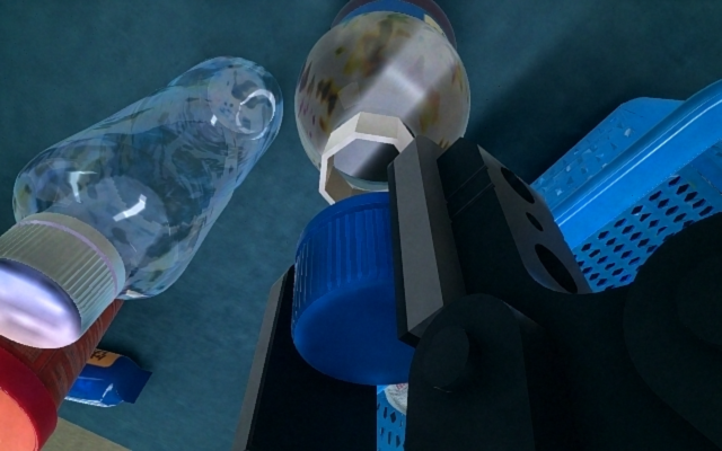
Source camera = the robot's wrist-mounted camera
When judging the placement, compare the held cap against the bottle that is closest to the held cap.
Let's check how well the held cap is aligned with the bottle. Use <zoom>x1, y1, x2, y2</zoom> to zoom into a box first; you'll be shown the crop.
<zoom>230, 121, 560, 451</zoom>
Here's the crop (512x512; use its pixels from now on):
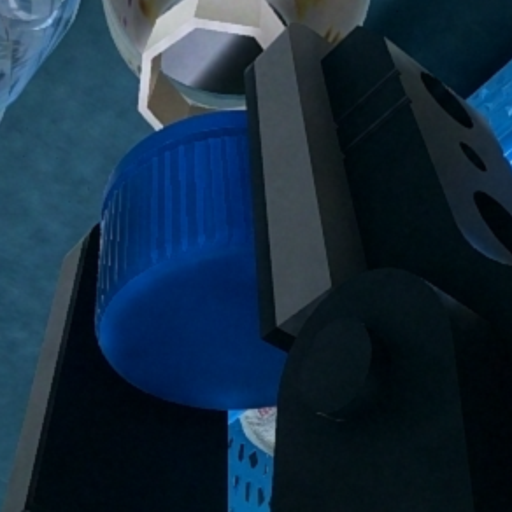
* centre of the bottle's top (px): (215, 94)
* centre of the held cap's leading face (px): (233, 210)
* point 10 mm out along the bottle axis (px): (210, 125)
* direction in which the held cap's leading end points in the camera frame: [-0.03, -0.67, 0.74]
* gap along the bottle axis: 30.3 mm
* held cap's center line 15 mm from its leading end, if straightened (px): (225, 298)
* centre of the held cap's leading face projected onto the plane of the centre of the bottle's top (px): (244, 95)

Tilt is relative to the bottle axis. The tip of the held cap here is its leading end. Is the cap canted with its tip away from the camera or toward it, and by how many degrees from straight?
Tip toward the camera, 10°

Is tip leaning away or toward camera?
toward

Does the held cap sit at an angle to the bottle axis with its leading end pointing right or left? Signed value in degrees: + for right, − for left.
-8

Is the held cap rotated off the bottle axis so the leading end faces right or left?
left
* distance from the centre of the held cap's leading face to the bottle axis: 4.5 mm
